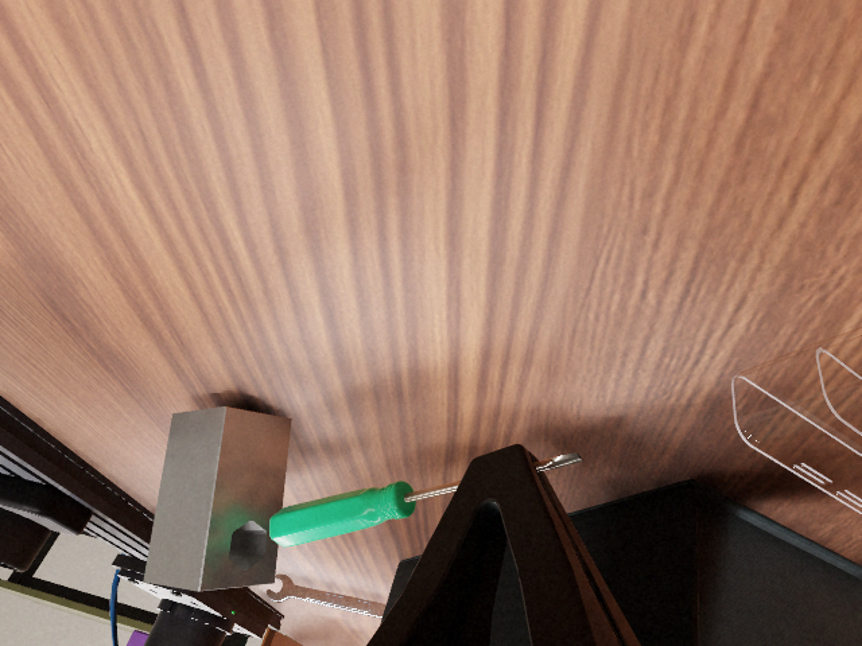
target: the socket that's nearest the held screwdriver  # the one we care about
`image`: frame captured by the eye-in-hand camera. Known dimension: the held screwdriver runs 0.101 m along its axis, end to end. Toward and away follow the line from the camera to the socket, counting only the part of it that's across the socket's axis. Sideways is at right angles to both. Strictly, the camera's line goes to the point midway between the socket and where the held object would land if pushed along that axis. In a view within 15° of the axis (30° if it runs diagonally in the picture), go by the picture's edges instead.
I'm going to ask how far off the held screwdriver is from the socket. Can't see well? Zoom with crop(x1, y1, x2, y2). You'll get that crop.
crop(190, 430, 400, 640)
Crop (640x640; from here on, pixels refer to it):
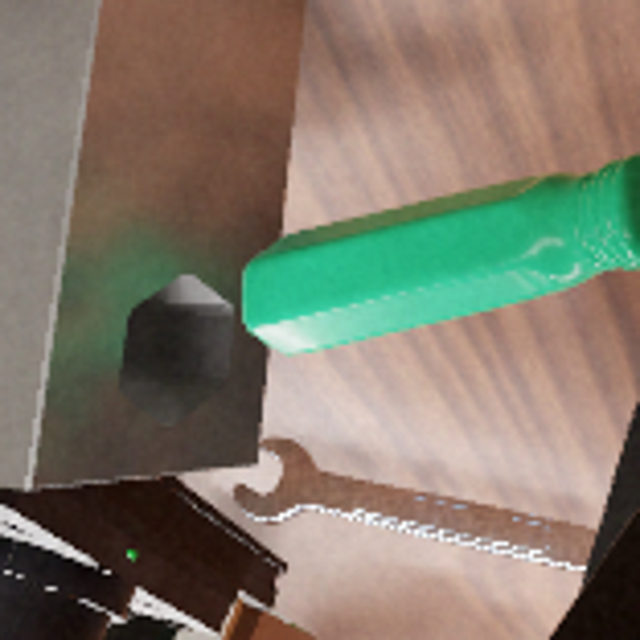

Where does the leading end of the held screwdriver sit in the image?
[272, 298]

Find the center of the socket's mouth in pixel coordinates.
[178, 349]

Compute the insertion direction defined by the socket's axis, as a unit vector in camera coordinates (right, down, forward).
[-0.81, 0.17, 0.56]

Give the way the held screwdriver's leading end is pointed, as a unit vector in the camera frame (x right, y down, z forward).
[-0.79, 0.34, 0.51]

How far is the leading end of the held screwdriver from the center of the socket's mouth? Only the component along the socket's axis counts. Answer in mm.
5.5 mm

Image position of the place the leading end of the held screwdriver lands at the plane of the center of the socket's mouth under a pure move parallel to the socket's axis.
[236, 296]

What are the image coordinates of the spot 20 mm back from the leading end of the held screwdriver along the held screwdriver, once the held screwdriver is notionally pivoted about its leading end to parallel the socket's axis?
[410, 306]

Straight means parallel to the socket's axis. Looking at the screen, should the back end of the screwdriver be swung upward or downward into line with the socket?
downward

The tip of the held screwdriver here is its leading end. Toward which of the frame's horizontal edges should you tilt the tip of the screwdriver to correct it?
Toward the top edge

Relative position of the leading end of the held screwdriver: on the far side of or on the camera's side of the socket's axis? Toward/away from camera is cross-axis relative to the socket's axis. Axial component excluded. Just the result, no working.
Far side

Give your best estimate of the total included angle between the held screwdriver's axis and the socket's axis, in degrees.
11
